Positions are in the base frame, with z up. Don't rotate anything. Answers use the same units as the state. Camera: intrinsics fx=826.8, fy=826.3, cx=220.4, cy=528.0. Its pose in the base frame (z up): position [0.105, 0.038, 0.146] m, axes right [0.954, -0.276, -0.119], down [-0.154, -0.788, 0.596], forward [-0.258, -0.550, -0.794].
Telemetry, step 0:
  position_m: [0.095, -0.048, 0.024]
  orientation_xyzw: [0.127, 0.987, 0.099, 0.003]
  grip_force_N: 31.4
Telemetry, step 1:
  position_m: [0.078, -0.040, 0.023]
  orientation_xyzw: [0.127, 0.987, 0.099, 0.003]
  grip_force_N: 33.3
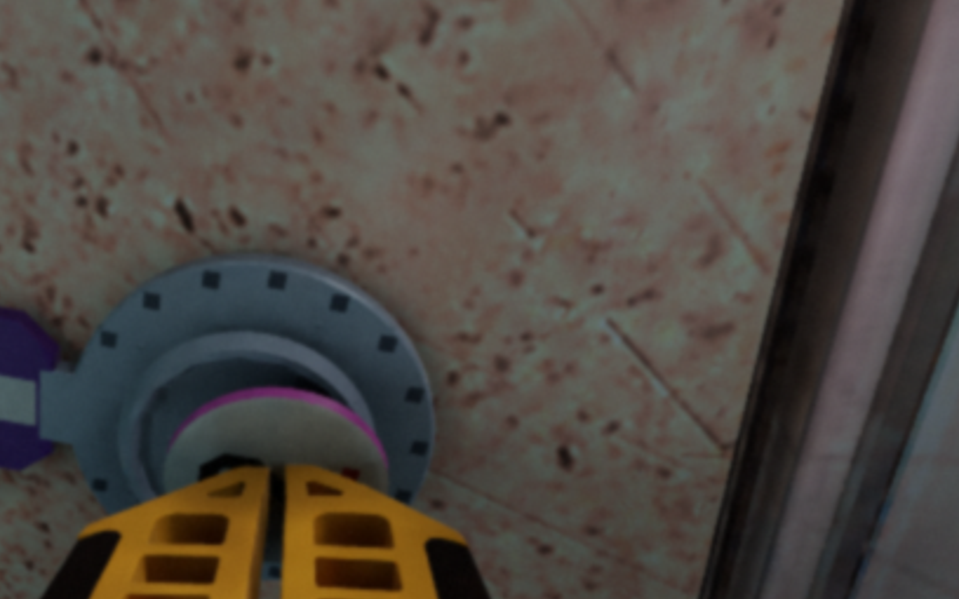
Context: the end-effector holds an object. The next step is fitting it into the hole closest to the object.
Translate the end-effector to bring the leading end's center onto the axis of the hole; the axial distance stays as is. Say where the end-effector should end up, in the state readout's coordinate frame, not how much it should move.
[0.071, -0.040, 0.023]
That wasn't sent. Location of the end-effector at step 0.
[0.095, -0.048, 0.024]
